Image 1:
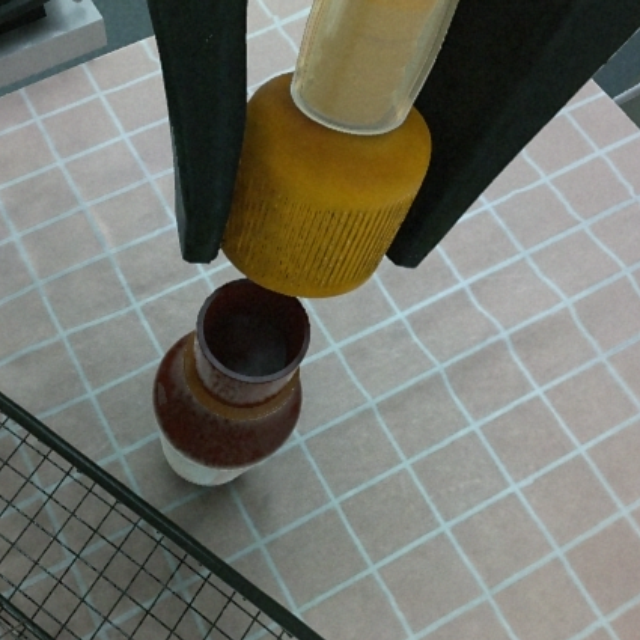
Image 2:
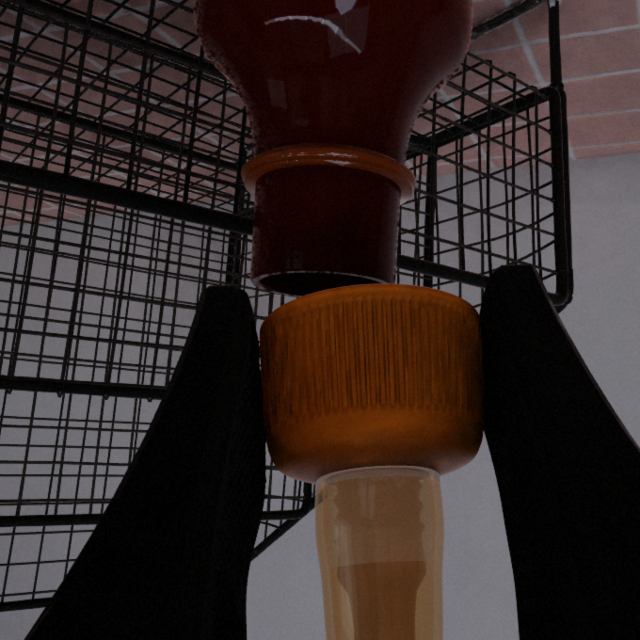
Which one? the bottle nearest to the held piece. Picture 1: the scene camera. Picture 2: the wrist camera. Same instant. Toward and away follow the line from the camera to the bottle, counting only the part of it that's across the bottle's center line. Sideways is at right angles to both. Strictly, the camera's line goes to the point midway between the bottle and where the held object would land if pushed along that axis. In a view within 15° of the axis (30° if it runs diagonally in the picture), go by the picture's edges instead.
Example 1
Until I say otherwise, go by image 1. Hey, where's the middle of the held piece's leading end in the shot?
(296, 237)

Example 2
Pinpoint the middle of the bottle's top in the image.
(254, 328)

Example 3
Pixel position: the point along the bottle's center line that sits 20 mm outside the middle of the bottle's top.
(277, 268)

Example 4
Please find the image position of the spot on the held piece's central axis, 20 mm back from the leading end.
(343, 117)

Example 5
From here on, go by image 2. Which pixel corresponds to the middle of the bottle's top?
(323, 286)

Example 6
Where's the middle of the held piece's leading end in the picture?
(370, 327)

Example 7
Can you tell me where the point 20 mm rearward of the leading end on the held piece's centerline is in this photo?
(378, 464)

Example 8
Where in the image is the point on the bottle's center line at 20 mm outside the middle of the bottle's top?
(316, 406)

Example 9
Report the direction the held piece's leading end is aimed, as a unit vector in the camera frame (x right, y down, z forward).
[-0.06, -0.90, 0.44]

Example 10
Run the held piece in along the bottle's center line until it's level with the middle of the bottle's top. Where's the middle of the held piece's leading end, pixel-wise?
(372, 269)

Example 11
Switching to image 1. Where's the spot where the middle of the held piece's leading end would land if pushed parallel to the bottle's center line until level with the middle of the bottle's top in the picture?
(284, 265)

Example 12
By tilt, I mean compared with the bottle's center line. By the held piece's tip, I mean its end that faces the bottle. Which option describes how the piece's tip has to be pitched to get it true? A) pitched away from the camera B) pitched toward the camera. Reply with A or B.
A

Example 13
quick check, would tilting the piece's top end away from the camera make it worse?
yes

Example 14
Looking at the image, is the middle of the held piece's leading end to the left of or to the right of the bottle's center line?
right

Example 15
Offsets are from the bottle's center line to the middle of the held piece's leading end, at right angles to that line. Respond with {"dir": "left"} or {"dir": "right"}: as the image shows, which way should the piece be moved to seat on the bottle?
{"dir": "left"}

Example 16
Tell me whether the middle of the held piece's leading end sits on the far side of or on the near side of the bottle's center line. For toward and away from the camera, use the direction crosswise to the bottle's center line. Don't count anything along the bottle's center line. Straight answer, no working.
far side

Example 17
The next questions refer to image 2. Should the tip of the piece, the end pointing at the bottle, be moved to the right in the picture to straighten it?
Yes

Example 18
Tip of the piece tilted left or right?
Left
